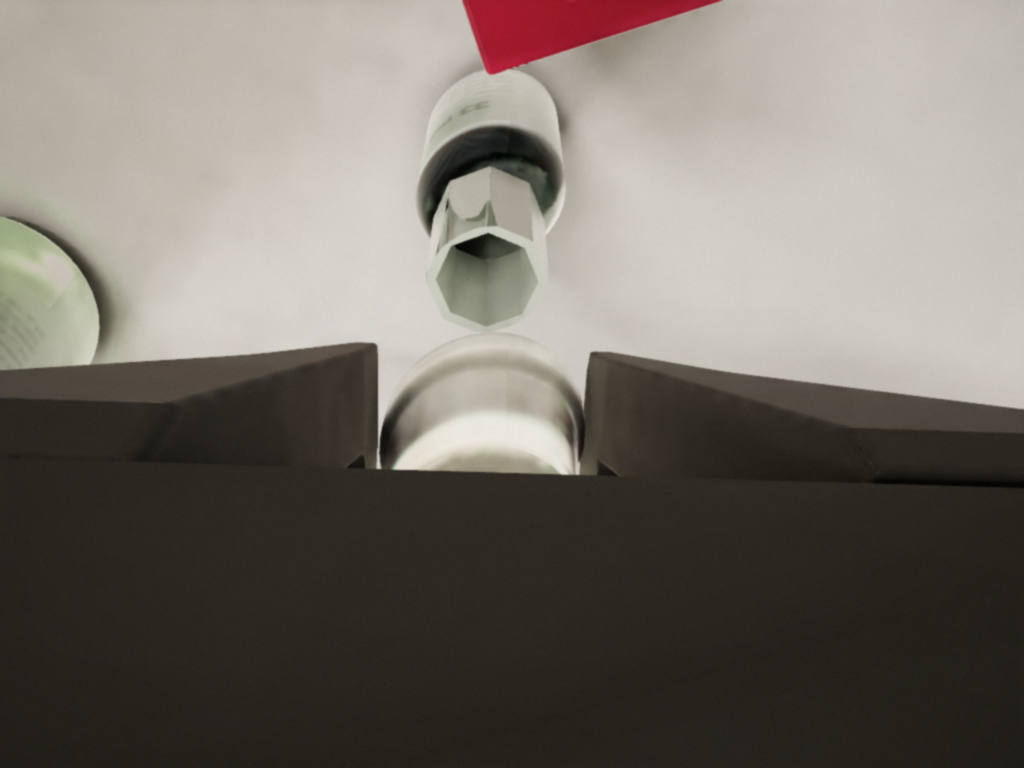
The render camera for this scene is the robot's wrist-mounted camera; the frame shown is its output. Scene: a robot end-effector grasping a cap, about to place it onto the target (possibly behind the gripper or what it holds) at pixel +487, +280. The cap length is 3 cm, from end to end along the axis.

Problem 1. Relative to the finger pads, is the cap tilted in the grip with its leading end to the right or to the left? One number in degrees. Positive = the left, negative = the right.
-1

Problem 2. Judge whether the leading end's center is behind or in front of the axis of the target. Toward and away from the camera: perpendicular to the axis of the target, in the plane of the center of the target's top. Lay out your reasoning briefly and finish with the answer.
Leading end at (483, 419), target at (487, 280)
Gap along the axis ≈ 42.4 mm
Pushed straight on, it lands at (487, 263)
Its miss has a component of 17.3 px toward the viewer
Scale that way ≈ 6.47 px/mm
Offset = 17.3 / 6.47 = 2.7 mm
=> in front

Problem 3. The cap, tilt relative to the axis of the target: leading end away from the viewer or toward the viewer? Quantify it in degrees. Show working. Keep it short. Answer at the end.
If it were straight, the cap would be seen about 31° from end-on
It's seen about 20° from end-on
Its back end leans 31 - 20 = 11° toward the viewer, so its leading end points away from the viewer
=> away, 11°
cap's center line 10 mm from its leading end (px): (481, 453)
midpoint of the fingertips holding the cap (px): (481, 406)
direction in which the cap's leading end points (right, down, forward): [-0.01, -0.32, 0.95]
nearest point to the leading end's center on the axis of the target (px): (483, 440)
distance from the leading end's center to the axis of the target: 2.7 mm
